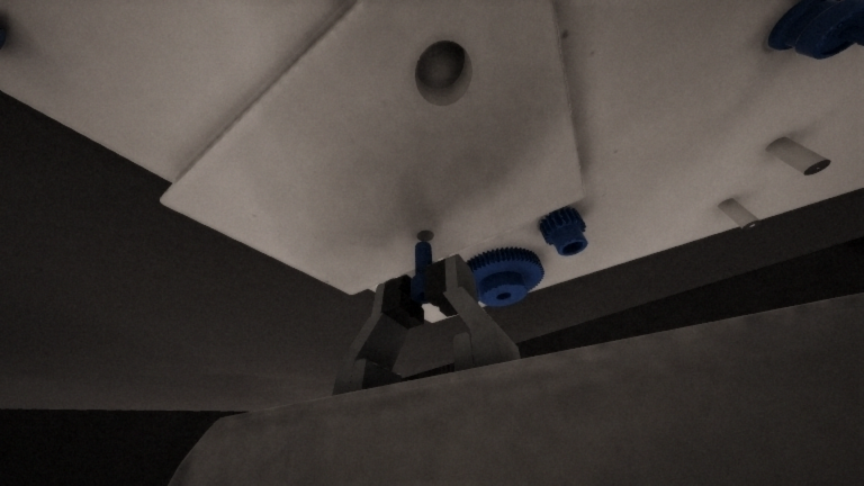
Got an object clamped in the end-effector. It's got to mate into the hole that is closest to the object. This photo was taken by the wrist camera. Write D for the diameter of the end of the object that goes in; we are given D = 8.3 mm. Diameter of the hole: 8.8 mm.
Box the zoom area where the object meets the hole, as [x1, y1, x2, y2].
[360, 200, 480, 320]
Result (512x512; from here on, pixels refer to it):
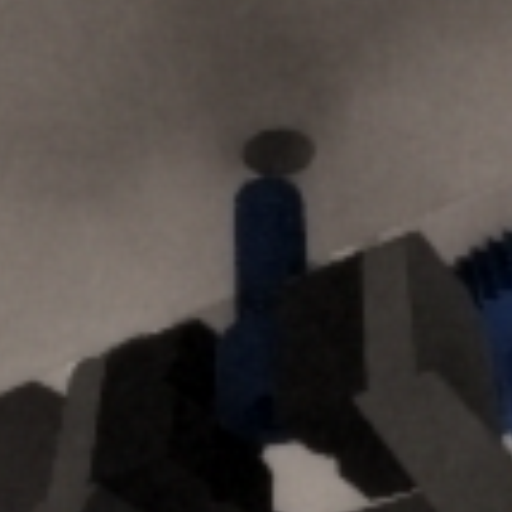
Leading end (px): [269, 199]
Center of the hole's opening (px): [278, 154]
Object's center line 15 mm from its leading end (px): [275, 302]
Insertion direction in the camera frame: [-0.08, -0.78, 0.62]
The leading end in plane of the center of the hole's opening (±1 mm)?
No
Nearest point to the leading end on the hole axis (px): [282, 198]
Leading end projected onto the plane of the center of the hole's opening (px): [265, 155]
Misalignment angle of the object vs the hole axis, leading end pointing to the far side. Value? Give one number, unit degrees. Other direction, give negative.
4
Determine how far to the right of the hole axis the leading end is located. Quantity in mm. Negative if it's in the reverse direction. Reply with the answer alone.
-1.6
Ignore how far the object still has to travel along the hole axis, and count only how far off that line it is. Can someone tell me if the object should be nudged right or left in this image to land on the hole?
It should be nudged right.
